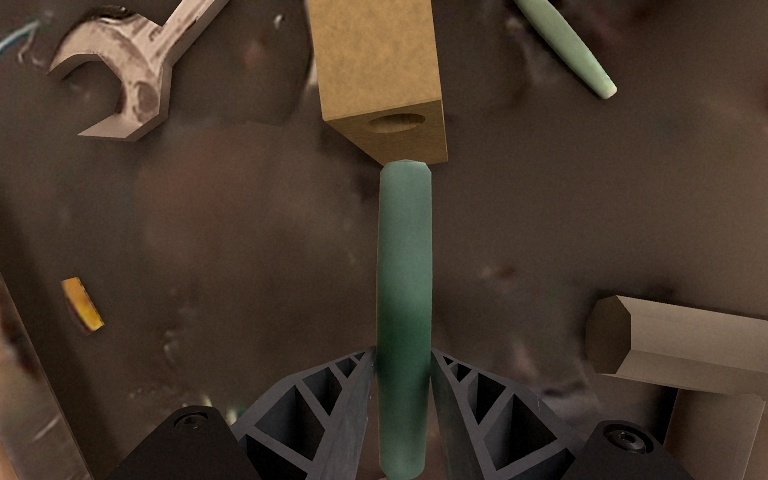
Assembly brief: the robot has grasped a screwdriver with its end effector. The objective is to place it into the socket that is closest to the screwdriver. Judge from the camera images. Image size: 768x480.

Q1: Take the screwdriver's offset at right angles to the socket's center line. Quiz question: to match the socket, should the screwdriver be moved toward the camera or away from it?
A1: Toward it

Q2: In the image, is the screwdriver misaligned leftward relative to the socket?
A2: No

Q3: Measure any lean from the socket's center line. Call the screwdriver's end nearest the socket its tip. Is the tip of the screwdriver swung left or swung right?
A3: It's swung right.

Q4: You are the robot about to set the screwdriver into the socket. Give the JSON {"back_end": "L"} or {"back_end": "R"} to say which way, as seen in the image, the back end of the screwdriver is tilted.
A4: {"back_end": "L"}

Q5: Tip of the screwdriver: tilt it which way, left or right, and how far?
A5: 8° to the left

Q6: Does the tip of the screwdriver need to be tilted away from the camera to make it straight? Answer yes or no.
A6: yes

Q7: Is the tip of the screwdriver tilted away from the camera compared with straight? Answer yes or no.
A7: no
